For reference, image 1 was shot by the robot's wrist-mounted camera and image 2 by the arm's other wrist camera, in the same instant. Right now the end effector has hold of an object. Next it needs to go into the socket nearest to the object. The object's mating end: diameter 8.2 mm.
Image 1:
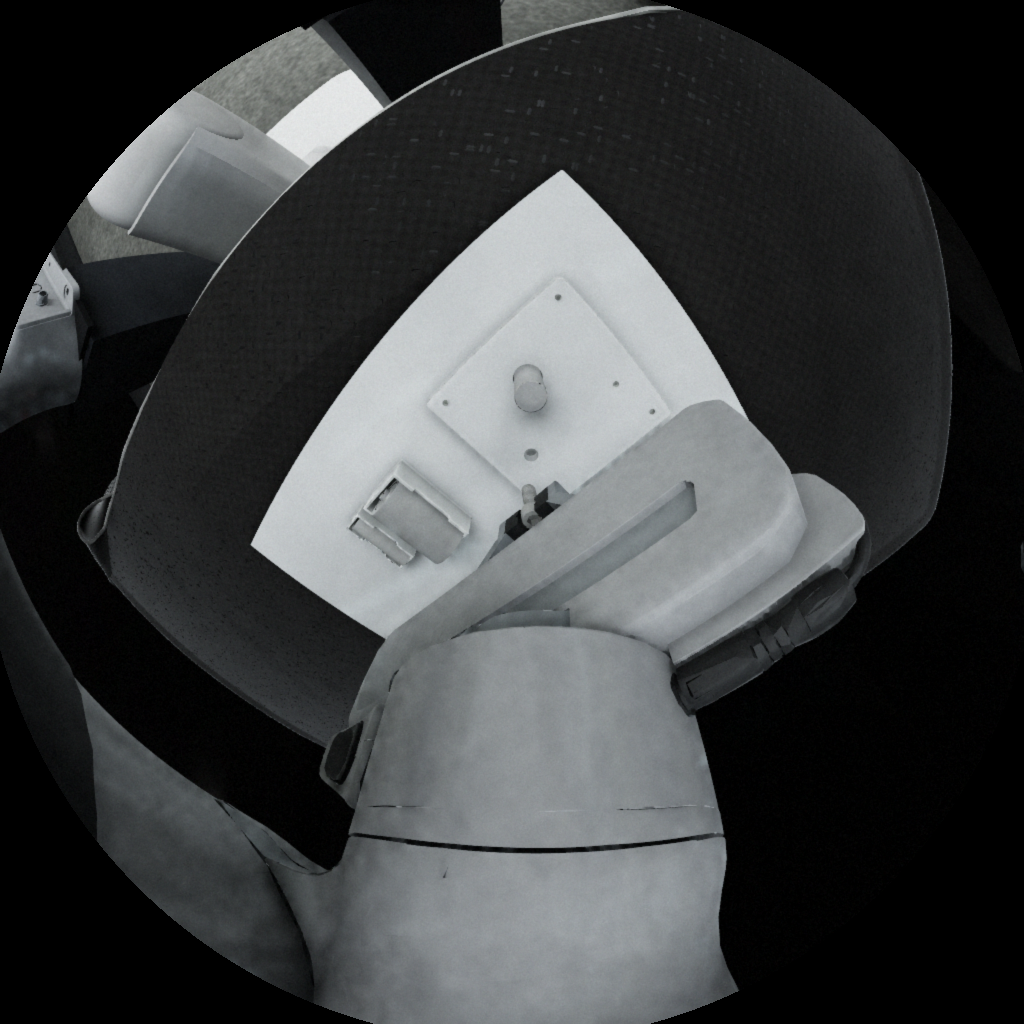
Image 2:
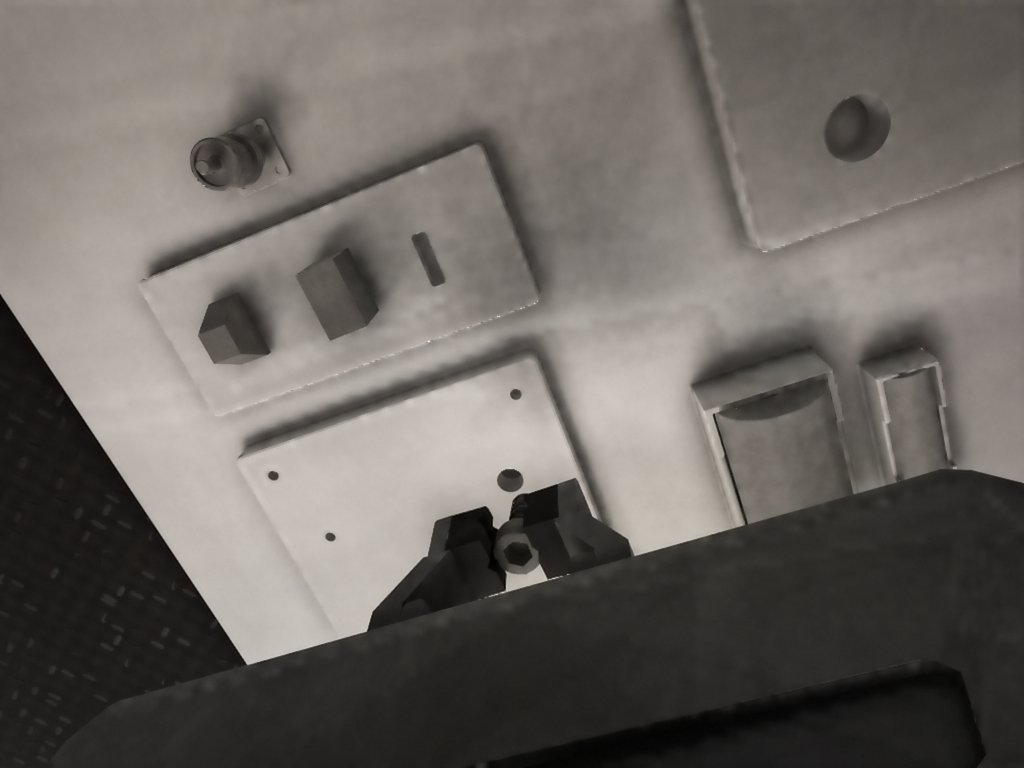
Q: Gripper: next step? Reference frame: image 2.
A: Swing the object's tail end 3° right and 5° farther from the camera, pivoting on its leading end. Shift the object 6 mm left and 8 mm farther from the camera. Then guide it straight in.
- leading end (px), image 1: [528, 489]
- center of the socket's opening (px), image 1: [531, 455]
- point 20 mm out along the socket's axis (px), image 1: [532, 469]
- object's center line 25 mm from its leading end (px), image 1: [533, 516]
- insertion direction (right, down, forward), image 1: [0.00, -0.55, 0.84]
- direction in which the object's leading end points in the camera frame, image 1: [-0.07, -0.61, 0.79]
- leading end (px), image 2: [525, 504]
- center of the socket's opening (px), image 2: [510, 480]
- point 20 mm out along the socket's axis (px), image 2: [507, 512]
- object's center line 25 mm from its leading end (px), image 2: [518, 547]
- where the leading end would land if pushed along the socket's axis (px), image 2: [528, 460]
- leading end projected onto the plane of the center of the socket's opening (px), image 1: [526, 468]
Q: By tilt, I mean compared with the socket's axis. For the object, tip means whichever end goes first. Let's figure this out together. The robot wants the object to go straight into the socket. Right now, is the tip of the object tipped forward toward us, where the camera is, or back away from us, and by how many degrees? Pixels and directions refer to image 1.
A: Forward toward us, 5 degrees.
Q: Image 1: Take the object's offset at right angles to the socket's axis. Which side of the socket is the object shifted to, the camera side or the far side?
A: The far side, 9 mm.
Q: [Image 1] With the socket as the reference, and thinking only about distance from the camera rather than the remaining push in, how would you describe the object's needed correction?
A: Closer to the camera
